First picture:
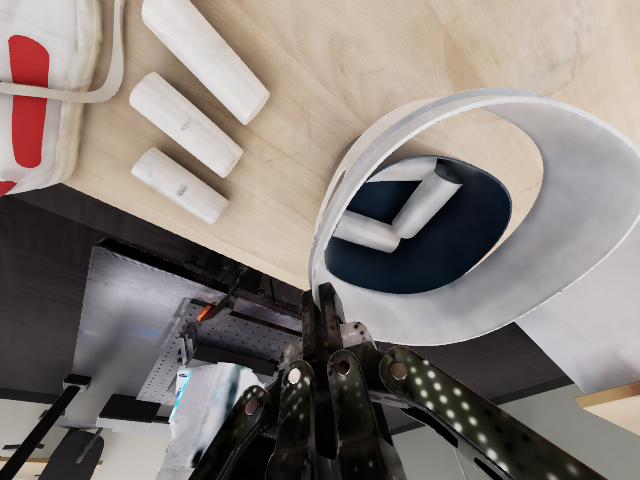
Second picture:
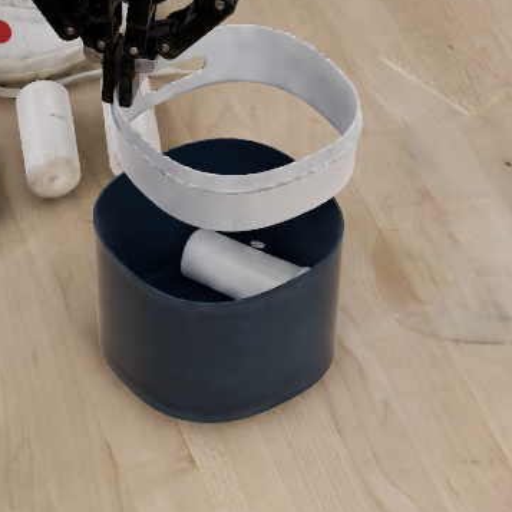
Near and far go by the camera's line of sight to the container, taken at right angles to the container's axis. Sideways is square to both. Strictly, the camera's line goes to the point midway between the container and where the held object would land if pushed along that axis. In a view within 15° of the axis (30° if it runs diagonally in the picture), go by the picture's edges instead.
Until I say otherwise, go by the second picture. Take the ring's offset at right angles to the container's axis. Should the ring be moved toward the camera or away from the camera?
toward the camera
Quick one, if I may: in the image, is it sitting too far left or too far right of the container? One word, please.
right
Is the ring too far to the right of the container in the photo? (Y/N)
Y
